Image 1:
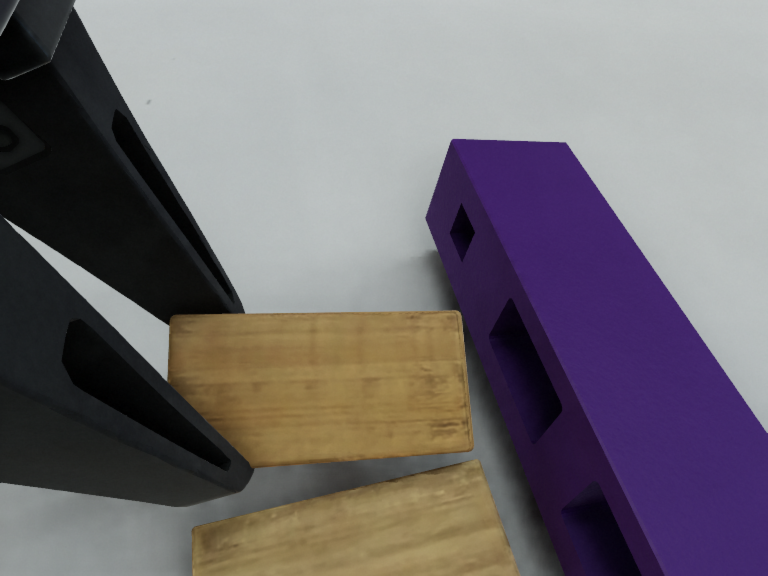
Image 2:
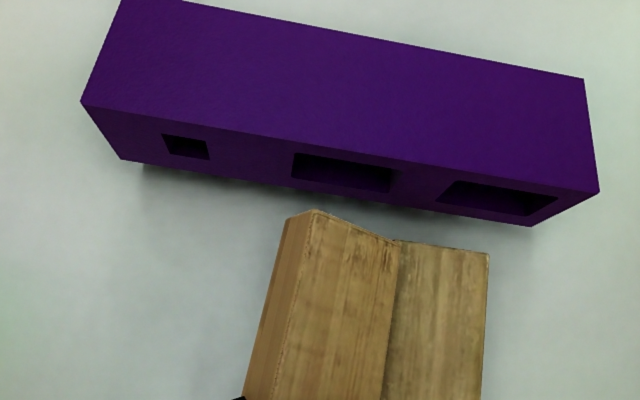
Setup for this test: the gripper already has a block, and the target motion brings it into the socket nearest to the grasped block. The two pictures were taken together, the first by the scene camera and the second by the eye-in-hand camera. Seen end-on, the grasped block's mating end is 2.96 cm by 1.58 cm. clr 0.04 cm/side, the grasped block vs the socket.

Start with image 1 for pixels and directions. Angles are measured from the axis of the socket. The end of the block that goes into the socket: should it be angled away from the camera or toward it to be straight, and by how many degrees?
Away from the camera, 4°

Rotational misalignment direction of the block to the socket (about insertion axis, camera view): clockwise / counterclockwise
clockwise

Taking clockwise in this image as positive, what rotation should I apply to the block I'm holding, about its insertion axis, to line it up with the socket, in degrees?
-25°

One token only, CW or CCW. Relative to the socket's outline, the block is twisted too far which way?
CW

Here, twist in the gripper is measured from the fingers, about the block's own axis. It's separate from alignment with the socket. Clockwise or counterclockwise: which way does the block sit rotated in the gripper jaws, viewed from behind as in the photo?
Clockwise

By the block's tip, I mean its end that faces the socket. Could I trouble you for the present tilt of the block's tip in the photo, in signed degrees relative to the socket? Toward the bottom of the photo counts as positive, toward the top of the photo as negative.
+3°

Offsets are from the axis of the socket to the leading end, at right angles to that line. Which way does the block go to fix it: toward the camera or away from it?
Away from the camera, 0.6 mm.

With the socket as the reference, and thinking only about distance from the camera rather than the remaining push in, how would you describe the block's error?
Closer to the camera than the target

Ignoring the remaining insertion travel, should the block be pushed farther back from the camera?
Yes.

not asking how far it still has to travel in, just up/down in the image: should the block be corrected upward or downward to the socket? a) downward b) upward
b

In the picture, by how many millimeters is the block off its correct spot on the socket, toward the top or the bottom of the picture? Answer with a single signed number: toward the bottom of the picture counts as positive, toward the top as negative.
+1.5 mm

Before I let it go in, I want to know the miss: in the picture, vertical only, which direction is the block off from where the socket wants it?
Down
